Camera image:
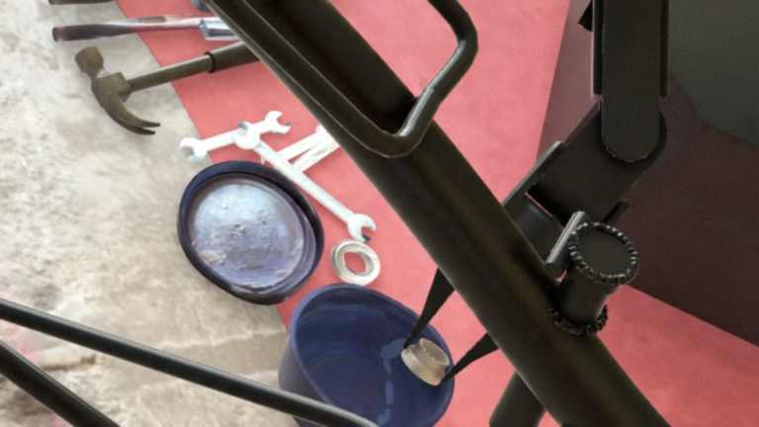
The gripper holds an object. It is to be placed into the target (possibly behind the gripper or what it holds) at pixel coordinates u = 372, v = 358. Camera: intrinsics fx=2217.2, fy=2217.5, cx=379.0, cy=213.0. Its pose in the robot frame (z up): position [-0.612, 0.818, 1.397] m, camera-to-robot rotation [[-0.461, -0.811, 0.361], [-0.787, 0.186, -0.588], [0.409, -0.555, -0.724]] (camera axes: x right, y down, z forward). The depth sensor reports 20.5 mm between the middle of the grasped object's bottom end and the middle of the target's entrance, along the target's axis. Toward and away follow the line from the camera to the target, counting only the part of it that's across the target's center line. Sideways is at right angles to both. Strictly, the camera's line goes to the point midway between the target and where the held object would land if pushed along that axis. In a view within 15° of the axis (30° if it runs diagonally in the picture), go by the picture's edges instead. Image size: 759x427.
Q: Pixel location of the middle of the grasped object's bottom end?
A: (420, 368)
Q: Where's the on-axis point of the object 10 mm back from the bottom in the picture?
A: (428, 359)
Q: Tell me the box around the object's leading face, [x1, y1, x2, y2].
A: [401, 351, 439, 385]
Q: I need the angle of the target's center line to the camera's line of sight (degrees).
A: 41
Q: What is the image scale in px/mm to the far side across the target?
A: 1.0
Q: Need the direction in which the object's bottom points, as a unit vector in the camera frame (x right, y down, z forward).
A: [-0.62, 0.73, 0.29]
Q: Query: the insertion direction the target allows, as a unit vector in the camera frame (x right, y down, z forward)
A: [-0.41, 0.56, 0.72]
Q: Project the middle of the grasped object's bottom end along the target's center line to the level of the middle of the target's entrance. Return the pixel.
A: (409, 381)
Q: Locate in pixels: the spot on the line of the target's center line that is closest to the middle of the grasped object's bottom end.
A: (383, 345)
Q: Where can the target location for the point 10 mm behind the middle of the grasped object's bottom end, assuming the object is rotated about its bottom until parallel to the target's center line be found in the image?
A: (425, 361)
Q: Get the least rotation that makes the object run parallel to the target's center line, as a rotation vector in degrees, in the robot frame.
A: [-27, -12, 0]
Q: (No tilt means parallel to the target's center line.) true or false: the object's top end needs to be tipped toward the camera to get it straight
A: true
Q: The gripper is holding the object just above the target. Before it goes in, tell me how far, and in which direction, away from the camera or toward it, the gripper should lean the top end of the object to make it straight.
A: 30 degrees, toward the camera
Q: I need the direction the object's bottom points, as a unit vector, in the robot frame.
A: [-0.20, 0.45, -0.87]
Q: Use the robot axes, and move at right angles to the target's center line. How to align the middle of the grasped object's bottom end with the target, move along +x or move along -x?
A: +x
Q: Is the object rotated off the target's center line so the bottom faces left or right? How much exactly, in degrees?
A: 2° left
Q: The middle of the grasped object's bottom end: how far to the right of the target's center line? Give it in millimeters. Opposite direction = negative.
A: 33.7
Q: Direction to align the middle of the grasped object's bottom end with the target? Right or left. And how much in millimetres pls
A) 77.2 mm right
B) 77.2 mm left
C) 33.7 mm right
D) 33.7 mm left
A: D
